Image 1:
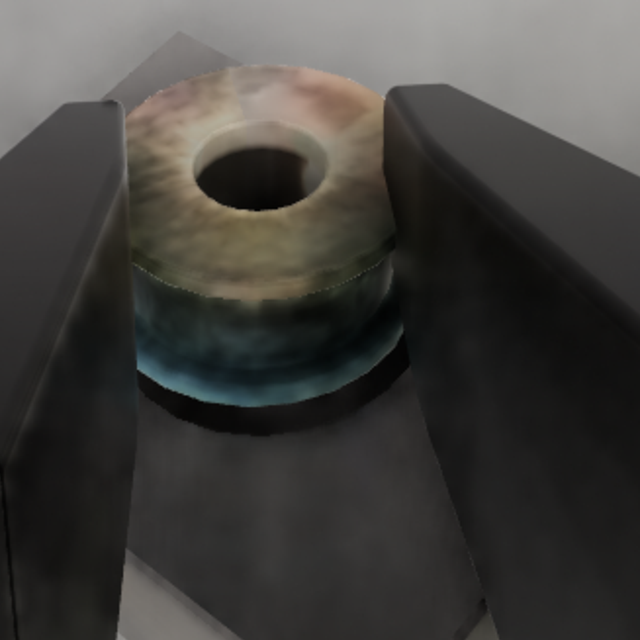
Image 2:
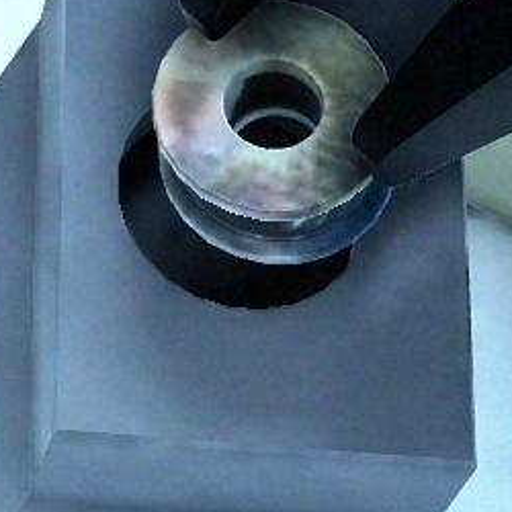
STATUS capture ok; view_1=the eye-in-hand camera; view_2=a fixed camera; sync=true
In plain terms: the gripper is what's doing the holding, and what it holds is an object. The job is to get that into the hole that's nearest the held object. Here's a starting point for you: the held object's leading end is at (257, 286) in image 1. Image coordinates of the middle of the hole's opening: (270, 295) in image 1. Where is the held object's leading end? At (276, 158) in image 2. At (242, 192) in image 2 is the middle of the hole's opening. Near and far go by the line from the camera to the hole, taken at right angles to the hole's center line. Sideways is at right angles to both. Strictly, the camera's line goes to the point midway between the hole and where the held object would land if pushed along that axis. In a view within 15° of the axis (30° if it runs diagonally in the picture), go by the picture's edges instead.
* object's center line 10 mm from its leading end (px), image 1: (249, 182)
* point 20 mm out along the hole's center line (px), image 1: (229, 111)
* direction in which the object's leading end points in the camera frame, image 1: [0.09, 0.80, 0.59]
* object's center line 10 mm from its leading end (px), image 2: (282, 110)
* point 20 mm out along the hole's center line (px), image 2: (284, 99)
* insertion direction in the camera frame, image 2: [-0.10, 0.44, 0.89]
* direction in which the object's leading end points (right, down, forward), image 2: [0.04, 0.45, 0.89]
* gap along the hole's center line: 4.8 mm
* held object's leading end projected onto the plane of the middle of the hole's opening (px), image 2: (266, 179)
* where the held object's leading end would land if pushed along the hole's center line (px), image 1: (266, 326)
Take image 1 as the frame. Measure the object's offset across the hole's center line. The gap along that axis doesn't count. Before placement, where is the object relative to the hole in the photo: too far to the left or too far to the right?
It's too far to the left.
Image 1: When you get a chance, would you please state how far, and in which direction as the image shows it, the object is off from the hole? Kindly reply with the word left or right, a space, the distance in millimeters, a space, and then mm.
left 0.8 mm
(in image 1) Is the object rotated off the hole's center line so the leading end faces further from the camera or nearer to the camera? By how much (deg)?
nearer, 5.2 deg
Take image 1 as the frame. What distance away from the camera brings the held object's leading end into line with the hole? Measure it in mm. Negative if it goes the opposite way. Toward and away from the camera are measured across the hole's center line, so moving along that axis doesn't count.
2.7
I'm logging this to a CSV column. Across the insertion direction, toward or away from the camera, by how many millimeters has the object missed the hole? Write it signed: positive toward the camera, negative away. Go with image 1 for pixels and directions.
2.7
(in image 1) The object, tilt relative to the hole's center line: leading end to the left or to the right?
left
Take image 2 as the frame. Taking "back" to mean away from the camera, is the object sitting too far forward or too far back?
too far back
